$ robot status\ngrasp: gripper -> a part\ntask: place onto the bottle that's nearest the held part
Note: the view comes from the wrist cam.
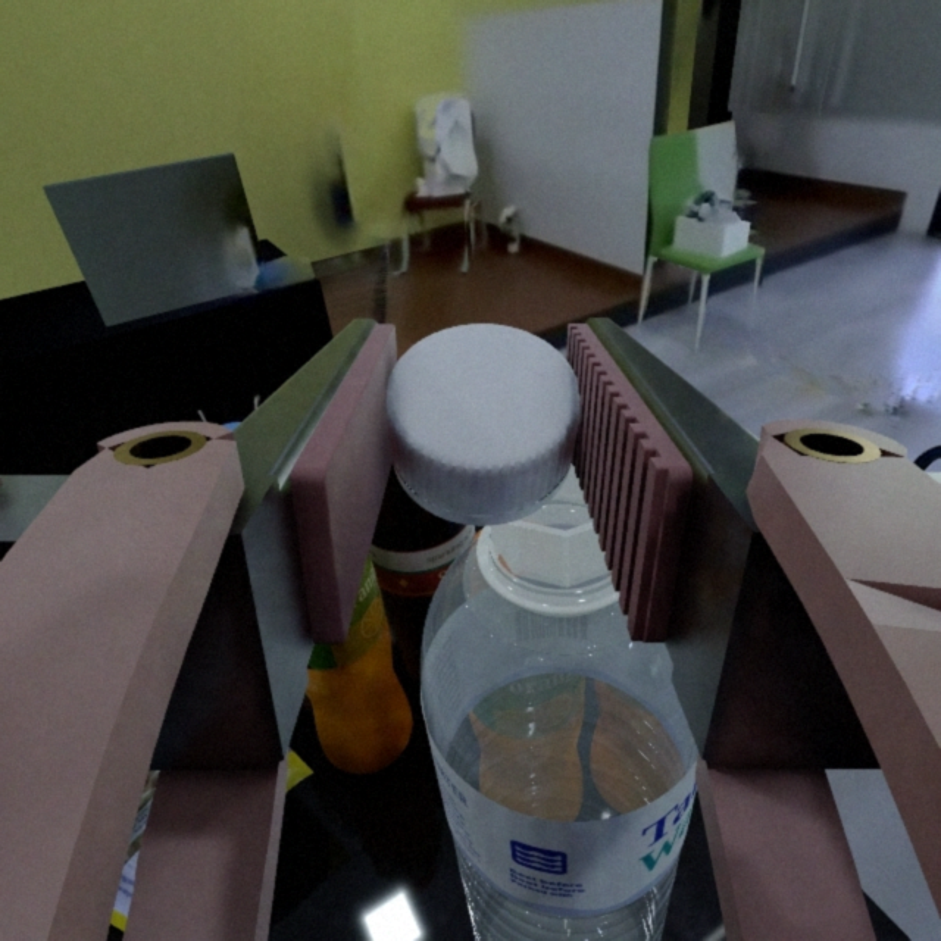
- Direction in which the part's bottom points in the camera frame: [0.01, 0.57, 0.82]
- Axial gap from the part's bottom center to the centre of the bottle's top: 8 mm
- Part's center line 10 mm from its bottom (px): (482, 409)
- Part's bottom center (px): (481, 448)
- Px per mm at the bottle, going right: 5.8

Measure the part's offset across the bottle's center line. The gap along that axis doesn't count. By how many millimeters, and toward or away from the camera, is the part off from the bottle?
2 mm away from the camera.

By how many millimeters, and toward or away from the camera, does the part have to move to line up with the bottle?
2 mm toward the camera.

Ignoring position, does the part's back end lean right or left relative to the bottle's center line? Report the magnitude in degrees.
5° right
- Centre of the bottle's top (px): (559, 487)

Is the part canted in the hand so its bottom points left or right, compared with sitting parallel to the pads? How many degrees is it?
0°
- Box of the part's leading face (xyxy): [392, 381, 571, 525]
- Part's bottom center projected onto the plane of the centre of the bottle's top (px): (485, 486)

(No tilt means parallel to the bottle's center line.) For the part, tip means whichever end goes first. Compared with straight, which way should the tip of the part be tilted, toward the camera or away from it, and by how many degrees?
Toward the camera, 19°

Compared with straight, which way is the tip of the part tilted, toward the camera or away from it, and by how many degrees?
Away from the camera, 19°
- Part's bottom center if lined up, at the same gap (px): (559, 449)
